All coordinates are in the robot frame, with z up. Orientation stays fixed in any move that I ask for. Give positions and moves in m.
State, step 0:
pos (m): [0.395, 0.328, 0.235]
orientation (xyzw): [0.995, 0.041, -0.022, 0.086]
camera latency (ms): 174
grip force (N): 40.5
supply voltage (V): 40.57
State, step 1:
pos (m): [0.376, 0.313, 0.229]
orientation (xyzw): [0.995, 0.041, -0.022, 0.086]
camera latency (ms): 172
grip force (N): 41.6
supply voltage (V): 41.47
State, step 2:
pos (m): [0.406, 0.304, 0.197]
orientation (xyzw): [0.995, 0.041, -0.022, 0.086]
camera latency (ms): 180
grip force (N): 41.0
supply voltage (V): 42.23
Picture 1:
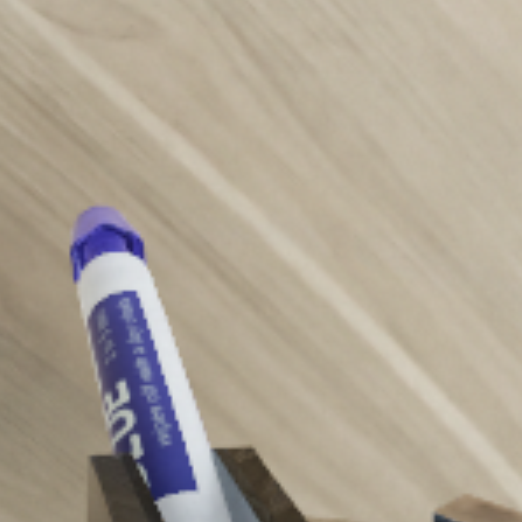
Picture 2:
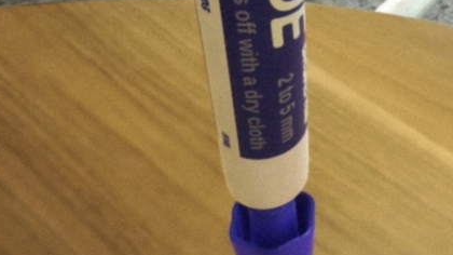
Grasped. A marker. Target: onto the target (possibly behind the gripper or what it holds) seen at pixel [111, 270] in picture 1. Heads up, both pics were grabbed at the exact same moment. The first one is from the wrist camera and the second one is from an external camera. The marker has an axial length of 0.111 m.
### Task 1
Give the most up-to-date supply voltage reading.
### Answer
42.23 V
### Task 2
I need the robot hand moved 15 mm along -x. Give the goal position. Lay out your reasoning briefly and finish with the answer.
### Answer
Now at [0.406, 0.304, 0.197]
Move by [-0.015, 0.000, 0.000]
x: 0.406 - 0.015 = 0.391
y: 0.304 + 0.000 = 0.304
z: 0.197 + 0.000 = 0.197
So: [0.391, 0.304, 0.197]
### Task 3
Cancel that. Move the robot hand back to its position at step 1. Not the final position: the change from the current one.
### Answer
[-0.030, 0.009, 0.032]
